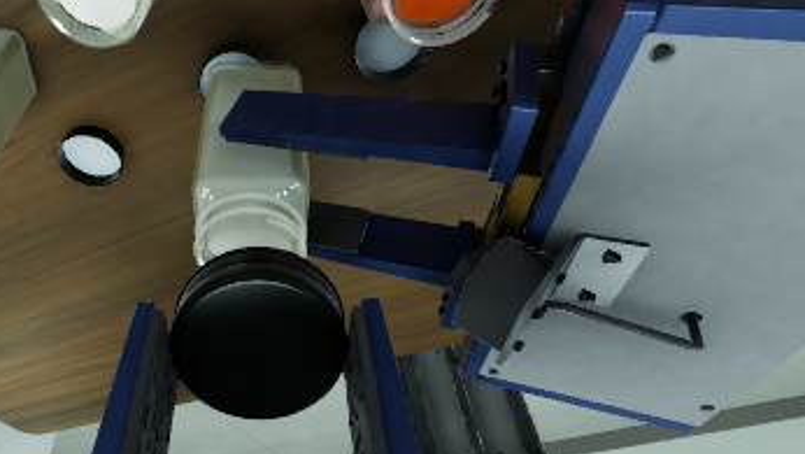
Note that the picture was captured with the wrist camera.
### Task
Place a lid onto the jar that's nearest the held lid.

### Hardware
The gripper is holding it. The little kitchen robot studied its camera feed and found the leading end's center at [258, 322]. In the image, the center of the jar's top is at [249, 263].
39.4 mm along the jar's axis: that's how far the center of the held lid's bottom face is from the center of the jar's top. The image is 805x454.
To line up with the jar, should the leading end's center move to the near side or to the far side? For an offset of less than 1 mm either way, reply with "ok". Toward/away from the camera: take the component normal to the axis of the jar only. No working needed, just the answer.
far side
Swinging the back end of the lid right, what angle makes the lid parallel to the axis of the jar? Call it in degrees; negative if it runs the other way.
+1
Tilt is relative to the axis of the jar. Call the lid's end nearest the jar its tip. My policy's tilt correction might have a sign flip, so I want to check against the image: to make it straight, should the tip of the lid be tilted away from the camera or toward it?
The tip should be tilted toward the camera.
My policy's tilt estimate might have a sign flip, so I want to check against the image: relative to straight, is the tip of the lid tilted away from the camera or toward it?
The tip is tilted away from the camera.
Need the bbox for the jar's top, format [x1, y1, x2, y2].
[195, 224, 303, 296]
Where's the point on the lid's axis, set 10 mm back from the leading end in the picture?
[258, 346]
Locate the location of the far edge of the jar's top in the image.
[249, 296]
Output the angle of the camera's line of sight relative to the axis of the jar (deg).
48
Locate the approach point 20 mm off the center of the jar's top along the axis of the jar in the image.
[248, 312]
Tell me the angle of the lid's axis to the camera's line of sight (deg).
32
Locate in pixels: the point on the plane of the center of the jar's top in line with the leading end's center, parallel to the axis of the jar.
[259, 213]
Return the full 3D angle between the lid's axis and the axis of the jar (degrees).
23
